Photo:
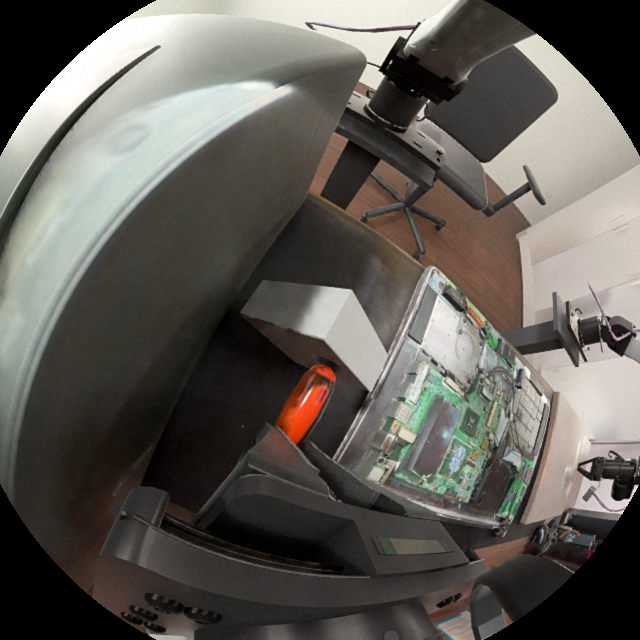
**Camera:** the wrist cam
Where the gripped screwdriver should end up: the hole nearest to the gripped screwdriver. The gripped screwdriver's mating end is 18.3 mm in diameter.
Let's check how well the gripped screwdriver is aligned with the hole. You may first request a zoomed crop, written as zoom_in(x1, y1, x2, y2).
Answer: zoom_in(270, 330, 390, 450)
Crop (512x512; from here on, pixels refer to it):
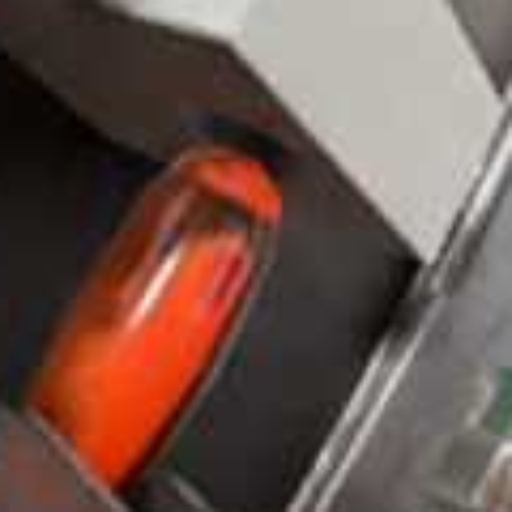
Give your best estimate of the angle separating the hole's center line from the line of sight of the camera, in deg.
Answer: 78
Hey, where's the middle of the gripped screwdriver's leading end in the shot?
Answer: [243, 159]
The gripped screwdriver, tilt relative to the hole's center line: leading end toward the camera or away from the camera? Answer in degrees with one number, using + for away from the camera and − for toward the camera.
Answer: 0
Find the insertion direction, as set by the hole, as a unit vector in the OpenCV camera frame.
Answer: [0.48, -0.81, 0.34]
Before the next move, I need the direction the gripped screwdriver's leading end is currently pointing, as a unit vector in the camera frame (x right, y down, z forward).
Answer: [0.48, -0.81, 0.33]
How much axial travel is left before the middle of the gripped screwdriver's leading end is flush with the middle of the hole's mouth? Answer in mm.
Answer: 2 mm
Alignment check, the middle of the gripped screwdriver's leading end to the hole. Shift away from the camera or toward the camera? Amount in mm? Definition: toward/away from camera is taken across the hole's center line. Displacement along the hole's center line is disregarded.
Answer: Hard to tell from this view: somewhere between 7 mm toward and 4 mm away. A closer look or another angle would help.
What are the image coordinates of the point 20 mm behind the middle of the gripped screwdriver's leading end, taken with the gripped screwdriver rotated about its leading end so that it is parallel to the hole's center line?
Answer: [164, 301]
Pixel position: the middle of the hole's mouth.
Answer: [251, 147]
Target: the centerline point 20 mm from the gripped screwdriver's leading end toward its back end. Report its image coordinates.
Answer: [164, 301]
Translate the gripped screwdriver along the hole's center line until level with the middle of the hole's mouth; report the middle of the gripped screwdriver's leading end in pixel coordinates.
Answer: [252, 143]
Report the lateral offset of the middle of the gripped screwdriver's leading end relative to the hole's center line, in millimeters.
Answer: 2
